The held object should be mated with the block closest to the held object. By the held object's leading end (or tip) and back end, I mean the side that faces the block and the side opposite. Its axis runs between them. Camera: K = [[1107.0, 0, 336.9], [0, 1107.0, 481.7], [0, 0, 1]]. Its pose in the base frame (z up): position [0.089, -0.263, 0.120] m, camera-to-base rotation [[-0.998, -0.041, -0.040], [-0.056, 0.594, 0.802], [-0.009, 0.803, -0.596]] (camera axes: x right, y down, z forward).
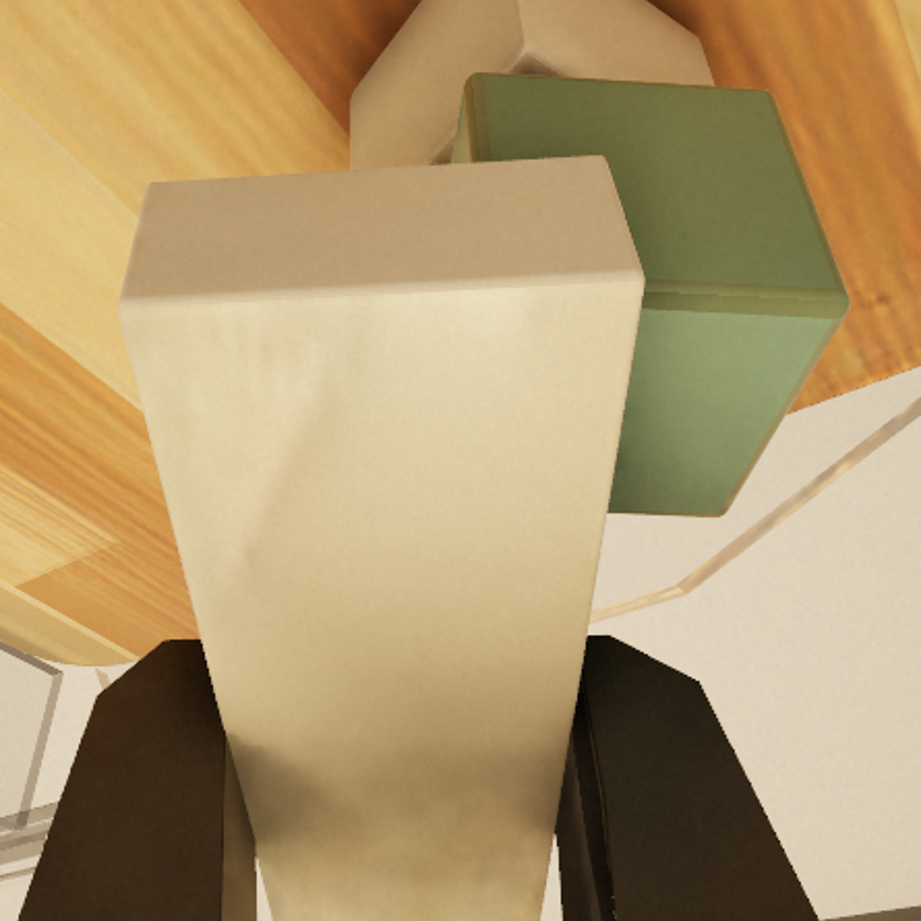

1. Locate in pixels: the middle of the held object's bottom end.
[392, 597]
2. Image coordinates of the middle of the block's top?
[623, 420]
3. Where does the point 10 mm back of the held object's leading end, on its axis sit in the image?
[396, 688]
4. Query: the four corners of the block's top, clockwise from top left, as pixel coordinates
[483, 283], [865, 302], [730, 525], [432, 513]
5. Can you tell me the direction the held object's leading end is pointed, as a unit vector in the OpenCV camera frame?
[0.00, -0.72, 0.70]
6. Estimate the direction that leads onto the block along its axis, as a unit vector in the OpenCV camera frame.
[0.01, -0.80, 0.60]
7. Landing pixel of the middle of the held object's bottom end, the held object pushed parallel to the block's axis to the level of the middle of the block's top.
[390, 519]
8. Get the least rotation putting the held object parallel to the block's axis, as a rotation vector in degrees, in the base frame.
[-8, 0, 0]
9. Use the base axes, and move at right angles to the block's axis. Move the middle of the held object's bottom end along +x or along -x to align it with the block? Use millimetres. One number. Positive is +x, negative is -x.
-19
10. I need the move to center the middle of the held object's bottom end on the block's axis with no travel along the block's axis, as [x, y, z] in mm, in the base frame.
[-18.7, -16.3, 0.0]
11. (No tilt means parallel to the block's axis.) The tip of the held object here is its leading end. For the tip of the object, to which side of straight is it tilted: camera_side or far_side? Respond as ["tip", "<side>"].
["tip", "far_side"]
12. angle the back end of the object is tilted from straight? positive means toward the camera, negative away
+7°
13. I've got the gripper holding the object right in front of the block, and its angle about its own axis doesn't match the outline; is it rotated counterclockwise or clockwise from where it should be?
It's rotated 7° counterclockwise from where it should be.
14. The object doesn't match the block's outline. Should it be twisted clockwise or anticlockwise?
clockwise
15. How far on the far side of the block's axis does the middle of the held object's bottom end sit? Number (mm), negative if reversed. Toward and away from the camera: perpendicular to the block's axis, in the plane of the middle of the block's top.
12
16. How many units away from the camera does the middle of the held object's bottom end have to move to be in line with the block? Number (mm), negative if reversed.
-12
